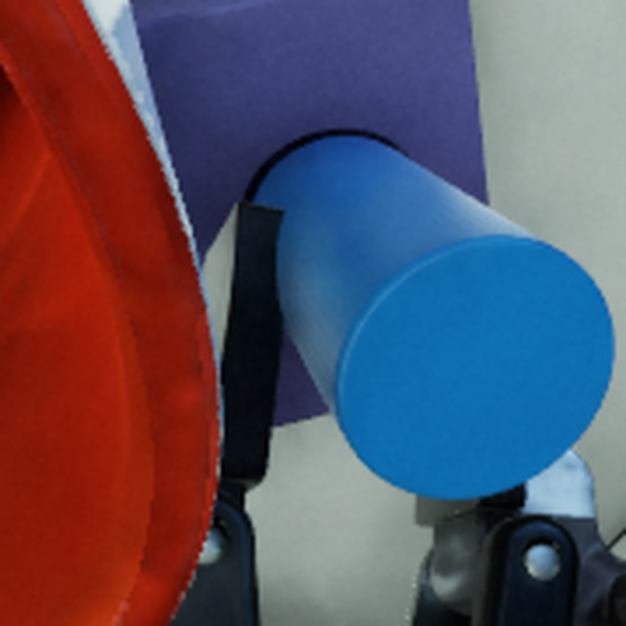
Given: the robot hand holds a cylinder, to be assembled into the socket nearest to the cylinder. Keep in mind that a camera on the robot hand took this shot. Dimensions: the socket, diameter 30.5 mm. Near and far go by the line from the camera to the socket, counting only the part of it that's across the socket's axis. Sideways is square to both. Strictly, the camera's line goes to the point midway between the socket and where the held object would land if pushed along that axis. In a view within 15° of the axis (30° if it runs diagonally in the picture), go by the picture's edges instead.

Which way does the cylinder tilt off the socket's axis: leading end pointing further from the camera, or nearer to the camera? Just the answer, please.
further
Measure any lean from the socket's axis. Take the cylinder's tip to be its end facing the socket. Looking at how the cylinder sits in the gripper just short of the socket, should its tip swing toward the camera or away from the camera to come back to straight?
Its tip should swing 14° toward the camera.
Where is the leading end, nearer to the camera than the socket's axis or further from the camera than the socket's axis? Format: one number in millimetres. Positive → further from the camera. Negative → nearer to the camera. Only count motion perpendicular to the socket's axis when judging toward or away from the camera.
-0.3
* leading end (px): (341, 227)
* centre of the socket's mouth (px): (334, 214)
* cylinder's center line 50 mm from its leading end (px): (450, 346)
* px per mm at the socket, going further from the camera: 5.2
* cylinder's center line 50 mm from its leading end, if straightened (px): (459, 438)
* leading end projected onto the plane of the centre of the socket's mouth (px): (334, 212)
